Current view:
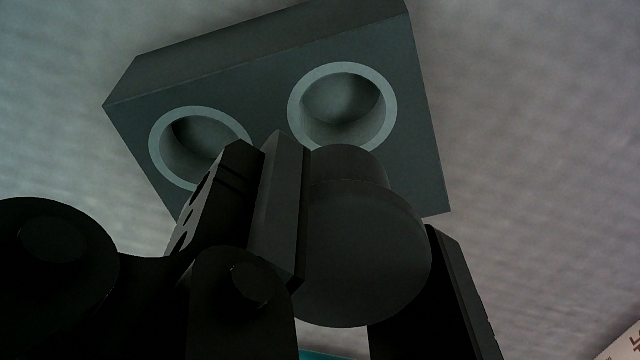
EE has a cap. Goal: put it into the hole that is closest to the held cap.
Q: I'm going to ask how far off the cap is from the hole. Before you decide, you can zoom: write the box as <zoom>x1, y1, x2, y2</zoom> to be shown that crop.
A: <zoom>140, 0, 450, 310</zoom>
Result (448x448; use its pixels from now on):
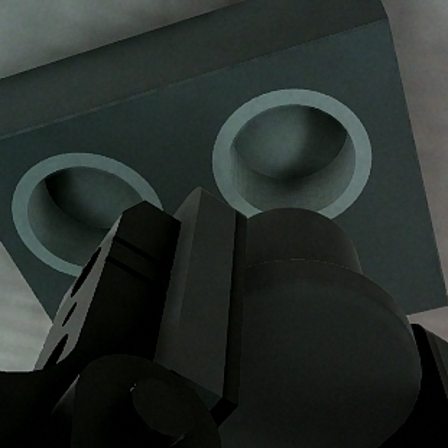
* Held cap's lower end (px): x=286, y=265
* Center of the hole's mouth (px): x=291, y=163
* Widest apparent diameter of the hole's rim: 128 px
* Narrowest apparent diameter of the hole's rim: 112 px
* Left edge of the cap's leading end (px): x=216, y=270
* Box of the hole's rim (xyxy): [227, 104, 355, 217]
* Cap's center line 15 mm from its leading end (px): x=290, y=326
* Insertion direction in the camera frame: [-0.01, -0.60, 0.80]
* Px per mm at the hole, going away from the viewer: 4.7
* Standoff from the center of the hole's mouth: 3.16 cm
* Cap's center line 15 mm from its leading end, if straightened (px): x=290, y=333
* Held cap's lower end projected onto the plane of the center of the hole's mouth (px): x=281, y=162
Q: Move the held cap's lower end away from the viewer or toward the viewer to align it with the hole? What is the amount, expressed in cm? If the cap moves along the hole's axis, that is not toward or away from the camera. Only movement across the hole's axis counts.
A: Away, 0.04 cm
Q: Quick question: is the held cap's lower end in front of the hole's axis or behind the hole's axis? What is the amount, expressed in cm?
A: In front, 0.04 cm
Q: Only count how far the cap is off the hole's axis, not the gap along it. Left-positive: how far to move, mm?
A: -2.0 mm
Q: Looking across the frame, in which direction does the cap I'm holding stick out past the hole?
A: To the left.
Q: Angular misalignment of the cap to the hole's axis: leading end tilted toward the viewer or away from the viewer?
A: Away
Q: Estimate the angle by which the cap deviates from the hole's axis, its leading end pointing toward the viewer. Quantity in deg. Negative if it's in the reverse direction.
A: -5
